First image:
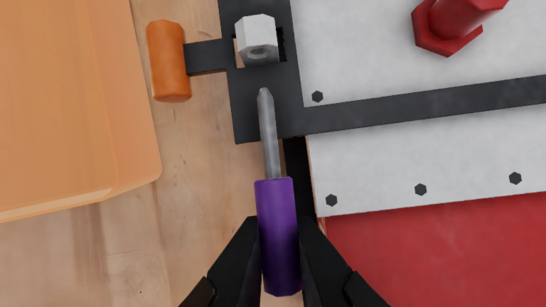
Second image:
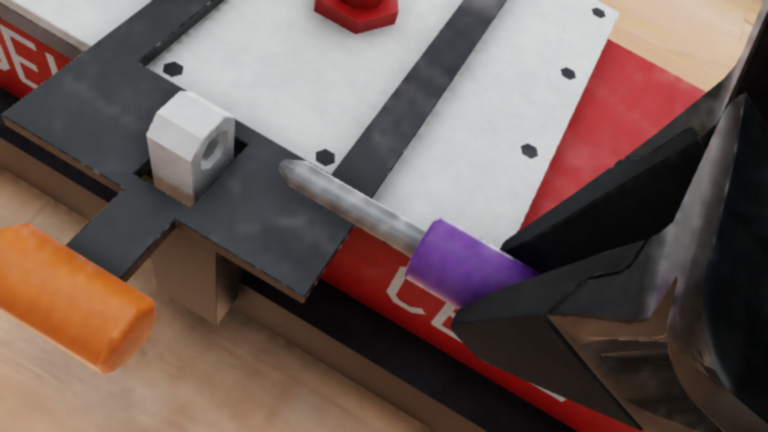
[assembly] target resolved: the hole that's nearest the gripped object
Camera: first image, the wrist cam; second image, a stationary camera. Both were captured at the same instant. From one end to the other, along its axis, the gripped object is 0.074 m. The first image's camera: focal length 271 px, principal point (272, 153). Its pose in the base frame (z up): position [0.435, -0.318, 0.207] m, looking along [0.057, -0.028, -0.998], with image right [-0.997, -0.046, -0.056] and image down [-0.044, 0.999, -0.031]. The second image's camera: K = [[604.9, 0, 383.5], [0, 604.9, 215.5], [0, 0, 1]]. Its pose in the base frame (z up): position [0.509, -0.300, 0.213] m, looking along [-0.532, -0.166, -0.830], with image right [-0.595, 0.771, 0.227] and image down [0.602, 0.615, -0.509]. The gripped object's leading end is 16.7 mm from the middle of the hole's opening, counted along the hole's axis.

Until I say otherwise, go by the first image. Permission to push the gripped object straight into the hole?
No. Swing the gripped object's tail end 3 degrees to the far side, pivoting on its leading end. Move the gripped object 8.2 mm to the far side. Then push it straight in.
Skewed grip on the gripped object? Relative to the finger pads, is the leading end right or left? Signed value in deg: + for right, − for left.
-1
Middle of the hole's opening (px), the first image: (259, 53)
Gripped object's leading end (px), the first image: (263, 88)
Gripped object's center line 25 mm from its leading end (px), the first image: (270, 153)
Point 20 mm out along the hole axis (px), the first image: (265, 101)
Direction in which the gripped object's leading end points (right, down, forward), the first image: [-0.10, -0.99, 0.07]
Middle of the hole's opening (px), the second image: (214, 149)
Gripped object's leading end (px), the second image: (281, 164)
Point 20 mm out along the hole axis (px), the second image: (289, 194)
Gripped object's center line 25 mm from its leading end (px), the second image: (381, 222)
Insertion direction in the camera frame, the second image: [-0.86, -0.51, 0.06]
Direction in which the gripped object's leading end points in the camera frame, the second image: [-0.86, -0.50, 0.12]
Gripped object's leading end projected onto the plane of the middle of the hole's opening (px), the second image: (216, 125)
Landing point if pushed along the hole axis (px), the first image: (258, 45)
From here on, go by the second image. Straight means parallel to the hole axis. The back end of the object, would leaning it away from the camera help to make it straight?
Yes
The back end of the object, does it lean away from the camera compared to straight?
No
